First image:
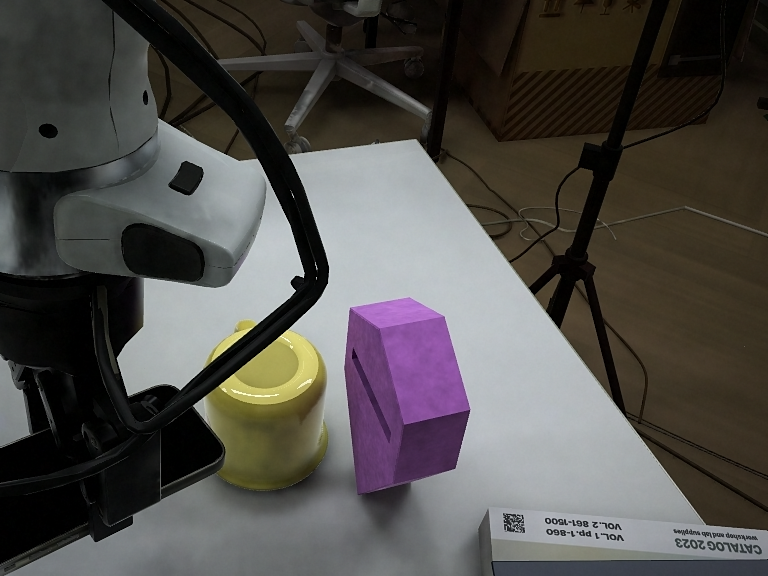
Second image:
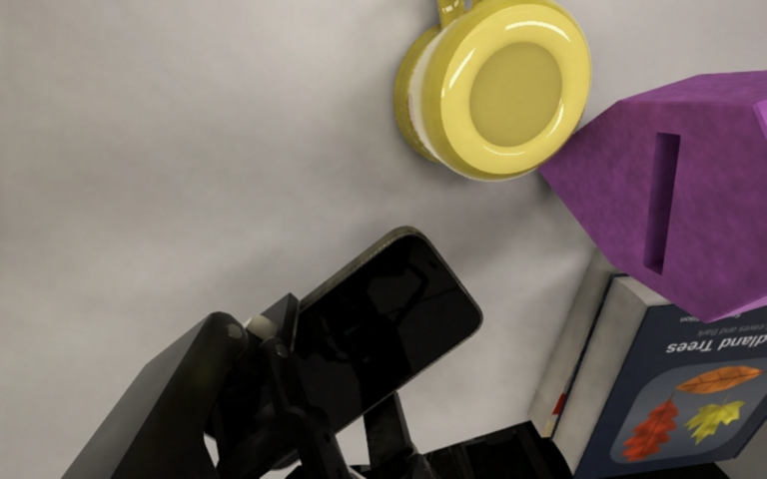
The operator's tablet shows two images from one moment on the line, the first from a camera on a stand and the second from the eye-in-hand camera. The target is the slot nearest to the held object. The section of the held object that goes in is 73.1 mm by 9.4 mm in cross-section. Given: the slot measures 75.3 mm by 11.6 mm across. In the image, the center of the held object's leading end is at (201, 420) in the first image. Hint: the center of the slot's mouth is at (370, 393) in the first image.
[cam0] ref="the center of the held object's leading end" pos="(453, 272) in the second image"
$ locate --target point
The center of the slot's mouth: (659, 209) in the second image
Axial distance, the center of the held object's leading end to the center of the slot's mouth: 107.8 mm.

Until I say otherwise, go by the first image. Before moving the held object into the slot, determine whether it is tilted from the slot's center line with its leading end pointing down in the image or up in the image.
Up
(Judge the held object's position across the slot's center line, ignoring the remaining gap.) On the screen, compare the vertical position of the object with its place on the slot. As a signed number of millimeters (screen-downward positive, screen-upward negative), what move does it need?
+4.9 mm
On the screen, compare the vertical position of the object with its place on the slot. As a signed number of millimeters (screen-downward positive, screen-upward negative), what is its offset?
-4.9 mm
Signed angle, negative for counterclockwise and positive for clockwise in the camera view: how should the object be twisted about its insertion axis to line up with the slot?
2°
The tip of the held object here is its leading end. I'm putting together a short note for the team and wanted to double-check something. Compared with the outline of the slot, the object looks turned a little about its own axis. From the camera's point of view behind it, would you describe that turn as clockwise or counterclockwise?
Counterclockwise
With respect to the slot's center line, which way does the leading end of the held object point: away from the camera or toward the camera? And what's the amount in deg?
Away, 17 degrees
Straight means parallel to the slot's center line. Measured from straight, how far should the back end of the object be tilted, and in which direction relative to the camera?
17°, away from the camera
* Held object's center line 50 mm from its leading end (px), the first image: (123, 454)
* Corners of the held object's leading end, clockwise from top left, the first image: (176, 384), (227, 448), (227, 458), (176, 395)
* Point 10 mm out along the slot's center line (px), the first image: (355, 396)
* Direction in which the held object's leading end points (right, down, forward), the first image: [0.76, -0.29, 0.58]
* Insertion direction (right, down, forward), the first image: [0.94, -0.16, 0.31]
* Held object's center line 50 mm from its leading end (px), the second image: (373, 332)
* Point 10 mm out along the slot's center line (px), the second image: (639, 215)
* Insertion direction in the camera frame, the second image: [0.95, -0.30, -0.02]
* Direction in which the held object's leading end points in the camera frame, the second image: [0.79, -0.61, -0.08]
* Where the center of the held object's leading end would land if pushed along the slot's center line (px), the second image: (667, 205)
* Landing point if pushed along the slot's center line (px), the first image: (369, 385)
